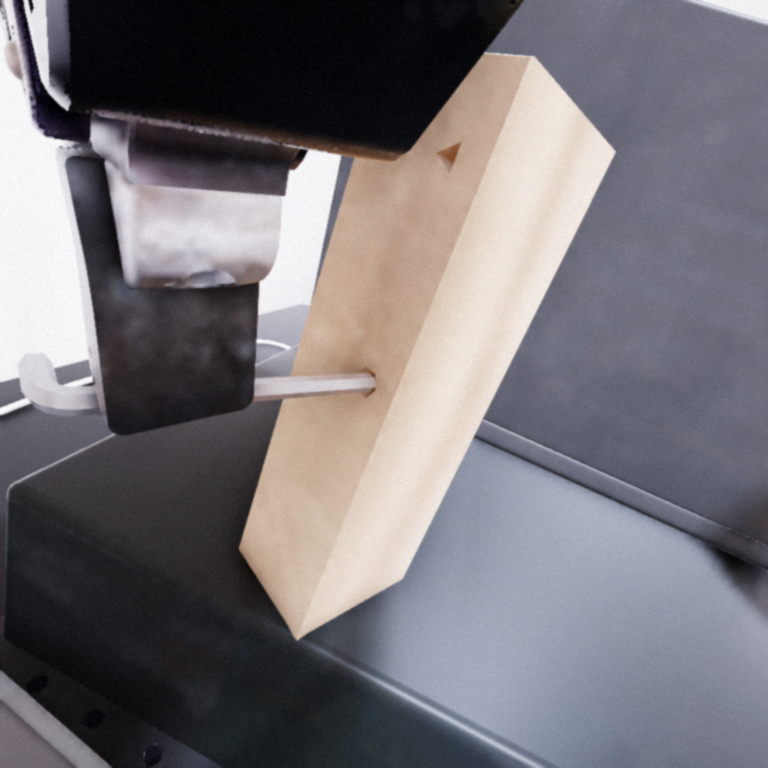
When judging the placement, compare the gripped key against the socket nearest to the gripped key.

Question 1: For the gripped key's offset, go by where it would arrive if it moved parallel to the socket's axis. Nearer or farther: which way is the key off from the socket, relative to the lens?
Nearer

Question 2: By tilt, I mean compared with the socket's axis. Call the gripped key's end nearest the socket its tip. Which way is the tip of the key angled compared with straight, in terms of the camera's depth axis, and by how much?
Toward the camera, 5.6°

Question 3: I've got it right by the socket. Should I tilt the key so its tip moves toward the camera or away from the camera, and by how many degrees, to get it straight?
Tip away from the camera, 5.6°

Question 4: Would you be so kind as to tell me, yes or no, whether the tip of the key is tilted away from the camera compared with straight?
No
